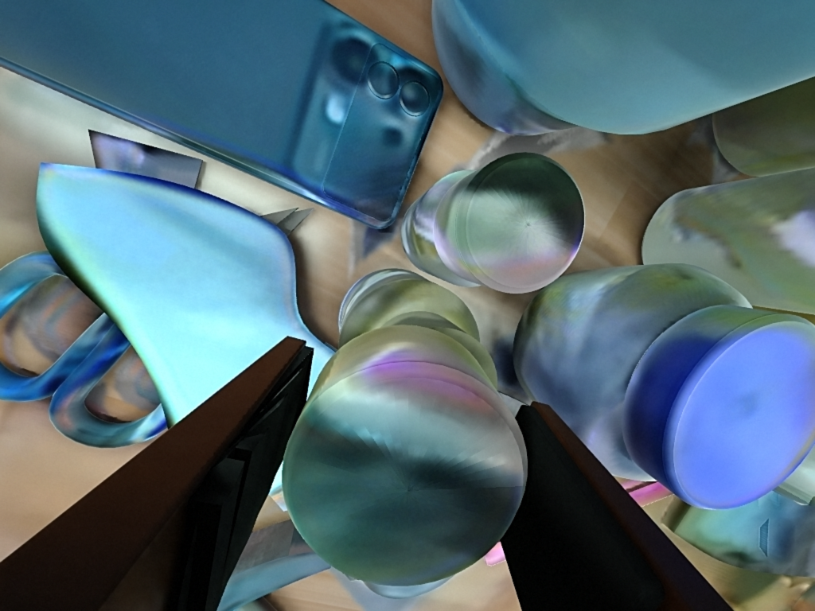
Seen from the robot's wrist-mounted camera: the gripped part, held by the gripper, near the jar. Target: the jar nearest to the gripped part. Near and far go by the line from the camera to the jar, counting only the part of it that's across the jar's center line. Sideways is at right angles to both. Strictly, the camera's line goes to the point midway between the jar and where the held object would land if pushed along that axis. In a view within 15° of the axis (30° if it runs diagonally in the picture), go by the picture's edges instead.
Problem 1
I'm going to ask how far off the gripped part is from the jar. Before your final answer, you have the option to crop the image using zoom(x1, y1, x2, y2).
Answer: zoom(250, 270, 570, 590)
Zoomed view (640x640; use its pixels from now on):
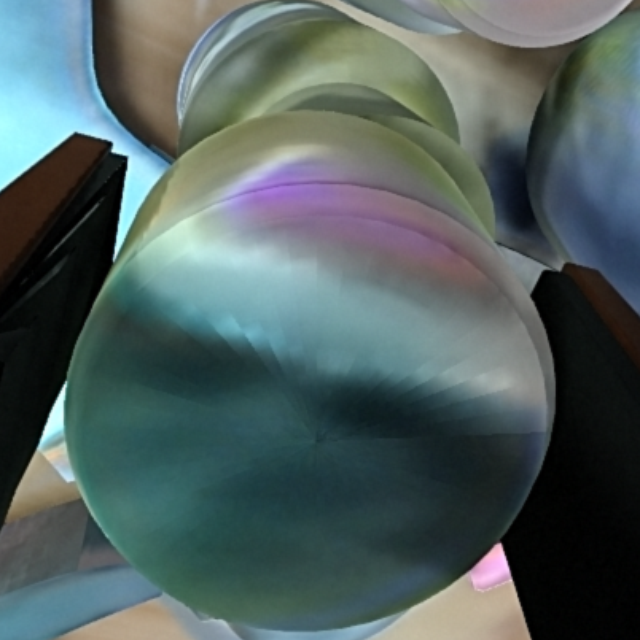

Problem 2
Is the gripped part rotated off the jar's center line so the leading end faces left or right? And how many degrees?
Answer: right, 7.9°

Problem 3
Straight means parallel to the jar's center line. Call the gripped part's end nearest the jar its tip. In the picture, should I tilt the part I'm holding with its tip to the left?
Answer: Yes
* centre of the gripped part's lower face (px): [304, 293]
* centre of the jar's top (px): [372, 242]
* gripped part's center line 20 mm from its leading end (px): [311, 417]
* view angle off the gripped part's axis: 33.0°
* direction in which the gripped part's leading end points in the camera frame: [-0.05, -0.21, 0.98]
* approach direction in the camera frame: [-0.19, -0.19, 0.96]
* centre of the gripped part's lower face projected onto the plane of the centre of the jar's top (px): [295, 264]
